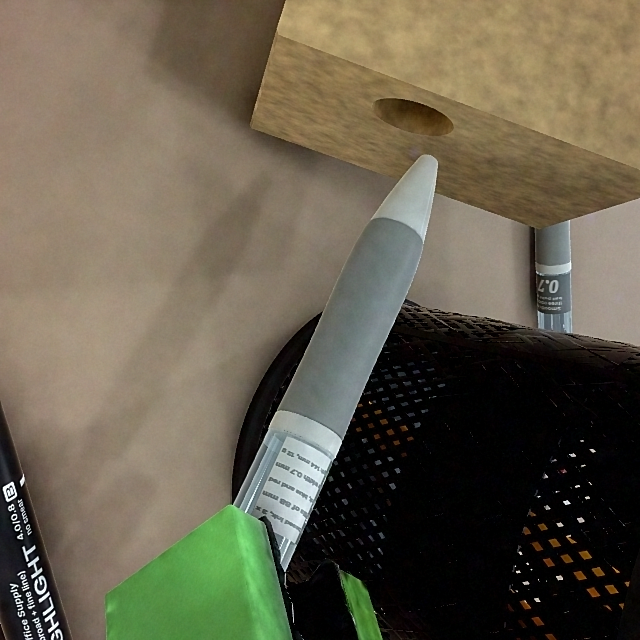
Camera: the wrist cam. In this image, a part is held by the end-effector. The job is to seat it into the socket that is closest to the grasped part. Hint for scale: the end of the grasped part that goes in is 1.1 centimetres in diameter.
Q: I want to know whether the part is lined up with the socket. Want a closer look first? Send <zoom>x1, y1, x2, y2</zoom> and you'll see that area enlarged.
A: <zoom>220, 10, 610, 400</zoom>
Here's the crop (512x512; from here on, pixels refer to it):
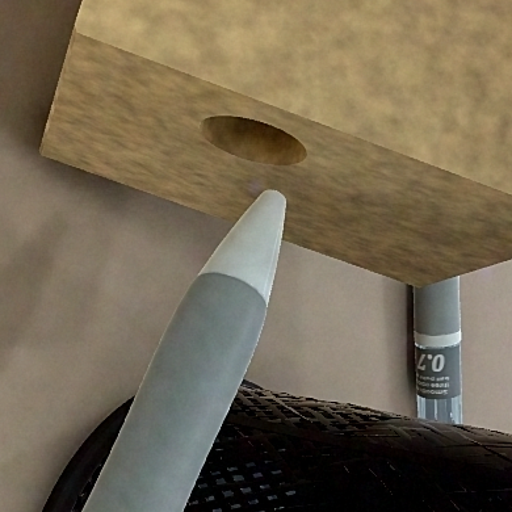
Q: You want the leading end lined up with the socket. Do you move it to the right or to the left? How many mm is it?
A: Left, 4.8 mm
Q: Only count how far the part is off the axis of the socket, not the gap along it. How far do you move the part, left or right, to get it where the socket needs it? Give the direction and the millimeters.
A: 4.8 mm left
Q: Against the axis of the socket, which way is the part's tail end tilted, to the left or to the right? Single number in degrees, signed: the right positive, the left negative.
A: -7
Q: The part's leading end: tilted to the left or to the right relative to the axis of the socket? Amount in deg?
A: Right, 7°
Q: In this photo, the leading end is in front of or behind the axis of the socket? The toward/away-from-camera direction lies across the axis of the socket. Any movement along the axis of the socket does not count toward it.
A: Behind
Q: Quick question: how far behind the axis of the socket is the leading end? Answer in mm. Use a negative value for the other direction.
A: 3.2
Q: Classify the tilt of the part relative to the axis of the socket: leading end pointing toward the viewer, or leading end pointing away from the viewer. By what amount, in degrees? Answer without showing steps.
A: Away, 16°
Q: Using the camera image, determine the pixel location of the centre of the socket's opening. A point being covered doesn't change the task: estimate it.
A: x=252, y=141
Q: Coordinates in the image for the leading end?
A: x=274, y=197
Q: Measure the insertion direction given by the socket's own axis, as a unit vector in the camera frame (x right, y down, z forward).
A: [0.29, -0.95, 0.07]
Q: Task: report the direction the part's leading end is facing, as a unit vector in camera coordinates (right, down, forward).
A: [0.40, -0.85, 0.34]
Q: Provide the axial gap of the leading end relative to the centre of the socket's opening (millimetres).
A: 5.2 mm
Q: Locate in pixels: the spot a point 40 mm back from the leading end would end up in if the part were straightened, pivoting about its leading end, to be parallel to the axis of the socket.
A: x=186, y=494
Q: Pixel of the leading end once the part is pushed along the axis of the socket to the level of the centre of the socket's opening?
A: x=285, y=159
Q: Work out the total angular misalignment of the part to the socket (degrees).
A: 18°
